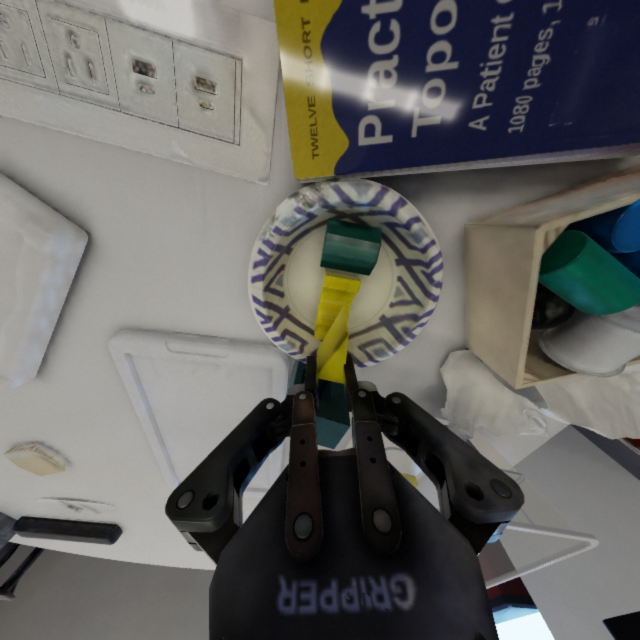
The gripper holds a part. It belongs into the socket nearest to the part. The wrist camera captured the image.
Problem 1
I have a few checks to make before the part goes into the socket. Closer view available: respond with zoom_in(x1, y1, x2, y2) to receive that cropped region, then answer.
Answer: zoom_in(270, 250, 430, 410)
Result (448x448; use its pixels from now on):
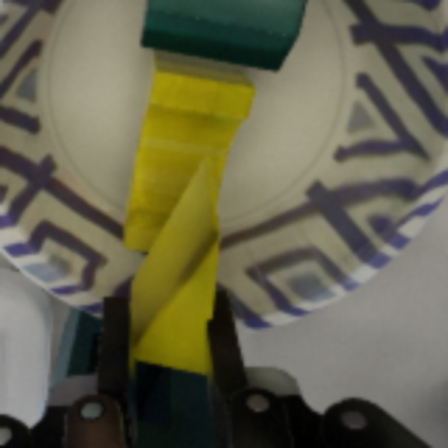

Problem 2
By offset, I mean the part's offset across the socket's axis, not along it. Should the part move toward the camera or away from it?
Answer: toward

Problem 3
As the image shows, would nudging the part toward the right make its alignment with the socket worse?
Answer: Yes

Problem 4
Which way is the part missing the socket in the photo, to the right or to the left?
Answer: It's missing it to the right.

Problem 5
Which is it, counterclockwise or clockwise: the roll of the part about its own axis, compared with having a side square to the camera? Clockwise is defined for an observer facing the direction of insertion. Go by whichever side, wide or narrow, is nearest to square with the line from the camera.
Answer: Counterclockwise

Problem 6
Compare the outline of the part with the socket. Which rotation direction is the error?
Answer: Counterclockwise

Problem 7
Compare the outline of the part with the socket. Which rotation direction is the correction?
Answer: Clockwise

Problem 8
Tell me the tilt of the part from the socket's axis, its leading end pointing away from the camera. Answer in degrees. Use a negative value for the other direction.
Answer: +15

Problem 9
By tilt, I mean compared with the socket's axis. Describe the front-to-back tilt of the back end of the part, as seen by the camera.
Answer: Leaning toward the camera
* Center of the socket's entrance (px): (129, 377)
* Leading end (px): (166, 326)
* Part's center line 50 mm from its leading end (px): (241, 225)
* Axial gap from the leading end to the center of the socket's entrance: 0.018 m
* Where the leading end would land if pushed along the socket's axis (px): (145, 366)
